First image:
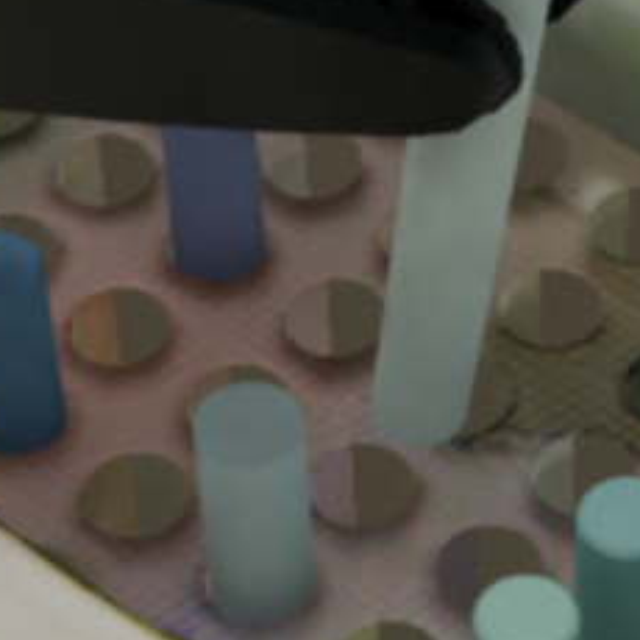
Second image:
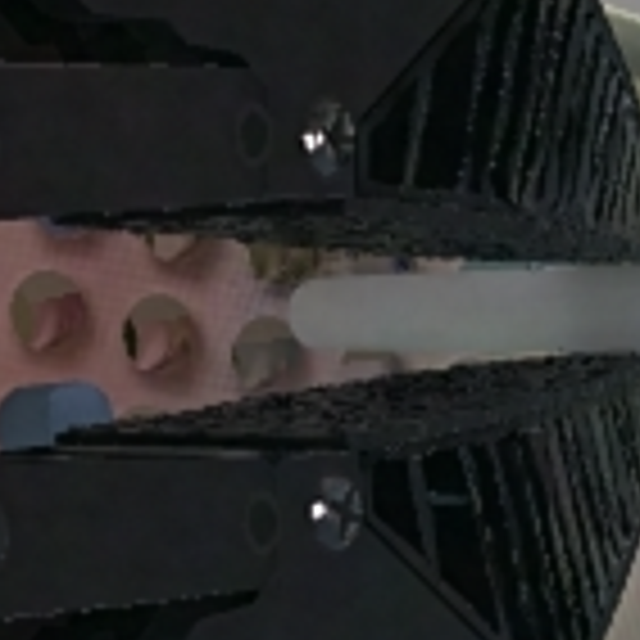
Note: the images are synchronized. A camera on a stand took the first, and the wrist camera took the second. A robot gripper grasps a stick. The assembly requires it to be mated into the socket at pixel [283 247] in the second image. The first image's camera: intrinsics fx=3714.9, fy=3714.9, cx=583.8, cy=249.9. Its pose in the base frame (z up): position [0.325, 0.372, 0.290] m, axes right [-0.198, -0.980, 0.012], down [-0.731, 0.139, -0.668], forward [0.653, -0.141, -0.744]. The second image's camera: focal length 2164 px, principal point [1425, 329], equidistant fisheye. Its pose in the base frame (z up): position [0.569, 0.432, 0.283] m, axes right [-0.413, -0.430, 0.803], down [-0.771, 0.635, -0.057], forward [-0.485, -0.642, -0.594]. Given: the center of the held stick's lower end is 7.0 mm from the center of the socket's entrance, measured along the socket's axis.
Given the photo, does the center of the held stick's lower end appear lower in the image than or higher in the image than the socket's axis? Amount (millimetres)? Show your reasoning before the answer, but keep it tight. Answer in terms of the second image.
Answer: Leading end at [314, 313], socket at [283, 247]
Gap along the axis ≈ 7.0 mm
Pushed straight in, it lands at [290, 317]
Its miss has a component of 69.8 px down in the image
Scale that way ≈ 8.82 px/mm
Offset = 69.8 / 8.82 = 7.9 mm
Answer: 7.9 mm lower
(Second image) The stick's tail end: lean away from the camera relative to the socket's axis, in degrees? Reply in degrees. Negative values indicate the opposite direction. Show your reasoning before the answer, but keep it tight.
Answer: If it were straight, the stick would be seen about 24° from end-on
It's seen about 33° from end-on
Its tail end leans 33 - 24 = 9° farther from the camera, so its leading end points closer to the camera
Answer: 9
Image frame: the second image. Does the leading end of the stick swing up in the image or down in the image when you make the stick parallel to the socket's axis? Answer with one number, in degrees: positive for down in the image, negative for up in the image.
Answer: 5
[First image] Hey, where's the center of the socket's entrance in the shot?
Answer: [458, 394]
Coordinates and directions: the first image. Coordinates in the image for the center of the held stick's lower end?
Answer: [418, 409]
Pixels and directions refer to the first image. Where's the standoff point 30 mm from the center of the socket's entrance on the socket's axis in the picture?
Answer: [453, 148]
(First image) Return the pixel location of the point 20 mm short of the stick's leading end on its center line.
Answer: [442, 270]
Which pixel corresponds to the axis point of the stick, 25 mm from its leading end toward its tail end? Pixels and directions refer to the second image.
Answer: [445, 311]
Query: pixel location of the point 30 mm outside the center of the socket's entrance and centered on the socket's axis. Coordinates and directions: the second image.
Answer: [396, 222]
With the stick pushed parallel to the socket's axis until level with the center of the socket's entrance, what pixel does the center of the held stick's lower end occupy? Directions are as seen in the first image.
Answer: [420, 463]
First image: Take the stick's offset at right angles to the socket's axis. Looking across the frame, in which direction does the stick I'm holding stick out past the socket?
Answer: To the left.
